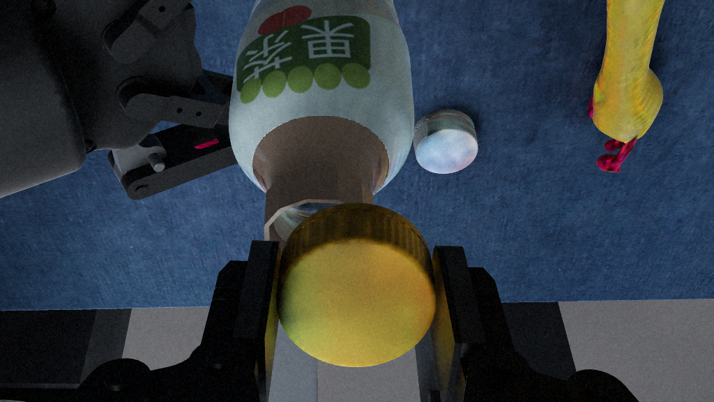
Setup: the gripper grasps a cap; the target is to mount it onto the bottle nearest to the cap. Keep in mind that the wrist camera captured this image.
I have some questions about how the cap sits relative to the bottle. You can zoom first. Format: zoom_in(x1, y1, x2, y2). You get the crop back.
zoom_in(100, 20, 410, 330)
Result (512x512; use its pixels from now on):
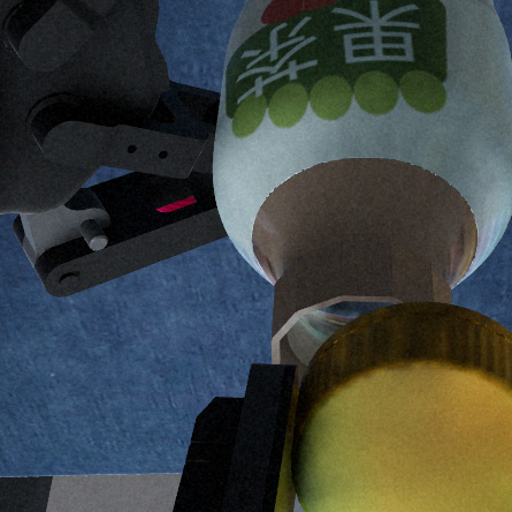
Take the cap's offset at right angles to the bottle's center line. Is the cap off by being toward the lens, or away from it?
Toward the lens, 17.2 mm.
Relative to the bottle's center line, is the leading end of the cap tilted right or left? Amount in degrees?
2° right
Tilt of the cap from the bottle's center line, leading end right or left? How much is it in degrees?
2° right
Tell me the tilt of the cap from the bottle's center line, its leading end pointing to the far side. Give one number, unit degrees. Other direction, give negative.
+20
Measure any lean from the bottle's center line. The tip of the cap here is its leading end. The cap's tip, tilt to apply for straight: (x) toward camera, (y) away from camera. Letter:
x
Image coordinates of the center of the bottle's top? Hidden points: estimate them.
(362, 357)
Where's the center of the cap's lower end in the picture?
(422, 409)
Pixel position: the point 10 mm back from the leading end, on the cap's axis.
(423, 447)
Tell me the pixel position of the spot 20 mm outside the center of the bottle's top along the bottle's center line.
(363, 448)
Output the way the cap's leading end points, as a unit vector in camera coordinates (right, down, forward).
[-0.01, -0.47, 0.88]
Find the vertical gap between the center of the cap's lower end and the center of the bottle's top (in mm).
25.1
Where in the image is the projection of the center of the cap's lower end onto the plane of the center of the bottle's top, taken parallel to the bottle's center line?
(417, 291)
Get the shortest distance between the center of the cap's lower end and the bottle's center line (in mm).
19.9
